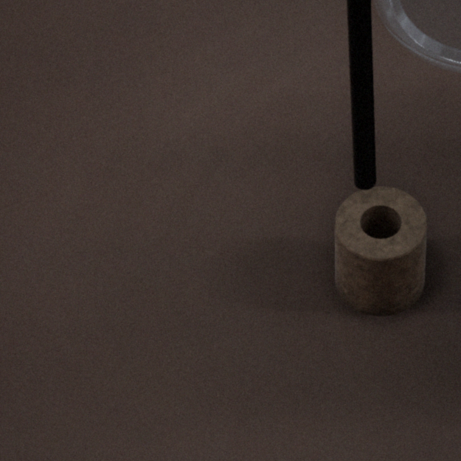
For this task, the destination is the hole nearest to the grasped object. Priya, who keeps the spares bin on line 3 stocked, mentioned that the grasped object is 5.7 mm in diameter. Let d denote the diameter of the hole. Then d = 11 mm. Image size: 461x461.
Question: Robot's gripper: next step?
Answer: Move the grasped object 4 mm right. Then guide it straight in.
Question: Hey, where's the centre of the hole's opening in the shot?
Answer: [380, 222]
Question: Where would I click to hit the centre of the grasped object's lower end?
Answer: [365, 181]
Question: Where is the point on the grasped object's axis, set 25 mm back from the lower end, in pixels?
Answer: [362, 118]
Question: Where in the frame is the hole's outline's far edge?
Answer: [381, 205]
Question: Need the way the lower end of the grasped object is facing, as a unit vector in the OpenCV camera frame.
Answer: [0.03, 0.62, 0.78]
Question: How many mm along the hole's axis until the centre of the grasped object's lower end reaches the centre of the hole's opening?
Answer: 15 mm
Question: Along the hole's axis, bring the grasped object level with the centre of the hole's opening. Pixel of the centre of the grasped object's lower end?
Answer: [364, 216]
